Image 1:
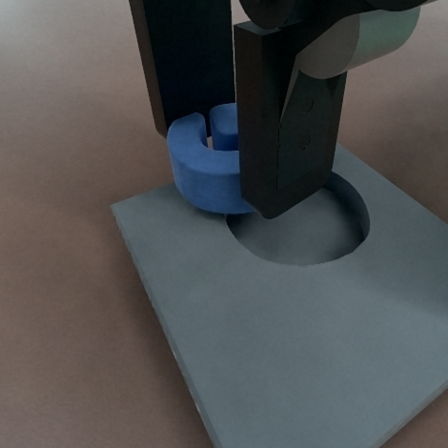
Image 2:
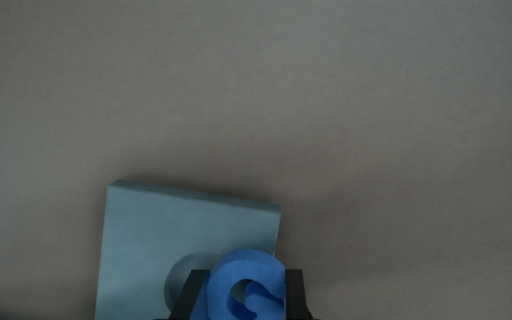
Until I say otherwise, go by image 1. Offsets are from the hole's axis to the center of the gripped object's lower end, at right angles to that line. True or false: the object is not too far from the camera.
False

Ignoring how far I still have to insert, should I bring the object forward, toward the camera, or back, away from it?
I should bring it forward.

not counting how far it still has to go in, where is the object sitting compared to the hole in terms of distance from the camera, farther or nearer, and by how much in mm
farther, 10.7 mm

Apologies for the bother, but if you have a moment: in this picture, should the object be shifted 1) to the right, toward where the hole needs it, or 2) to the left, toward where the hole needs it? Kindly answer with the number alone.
1

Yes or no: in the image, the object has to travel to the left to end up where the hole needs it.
No
